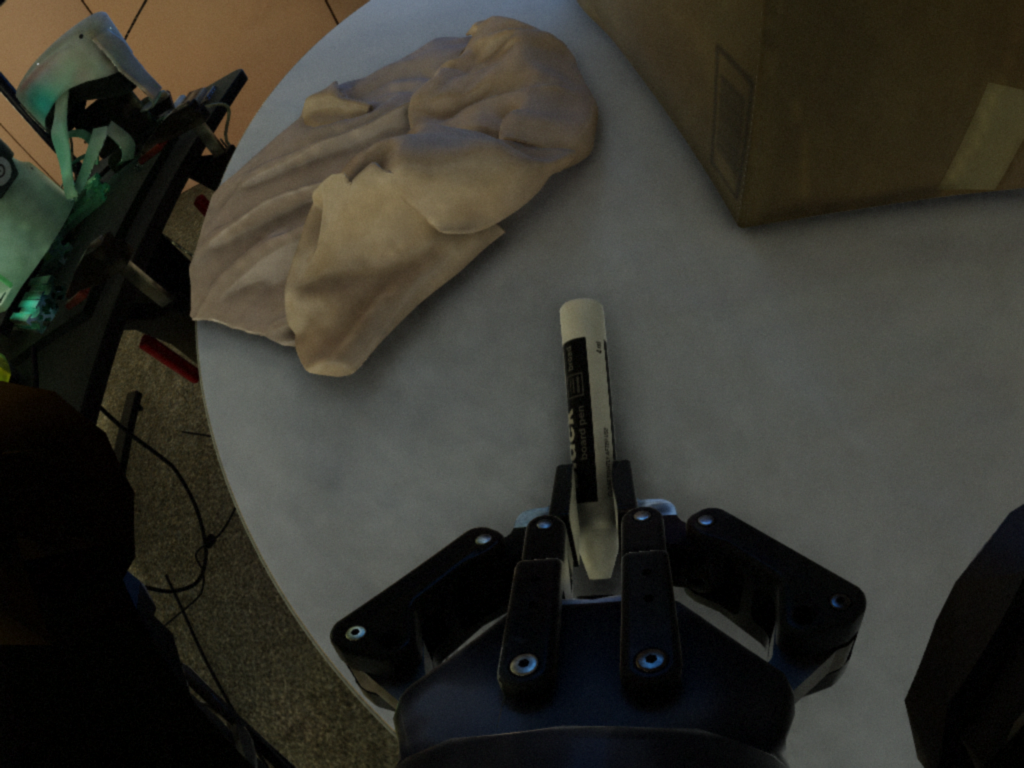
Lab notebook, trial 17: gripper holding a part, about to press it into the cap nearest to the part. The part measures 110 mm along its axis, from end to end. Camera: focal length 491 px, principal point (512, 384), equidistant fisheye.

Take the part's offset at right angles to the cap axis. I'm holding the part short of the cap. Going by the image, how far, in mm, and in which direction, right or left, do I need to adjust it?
1.9 mm, left
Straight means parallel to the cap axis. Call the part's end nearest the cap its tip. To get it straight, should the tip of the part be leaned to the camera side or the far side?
Lean it 8° to the camera side.
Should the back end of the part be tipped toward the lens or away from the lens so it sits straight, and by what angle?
Away from the lens, 8°
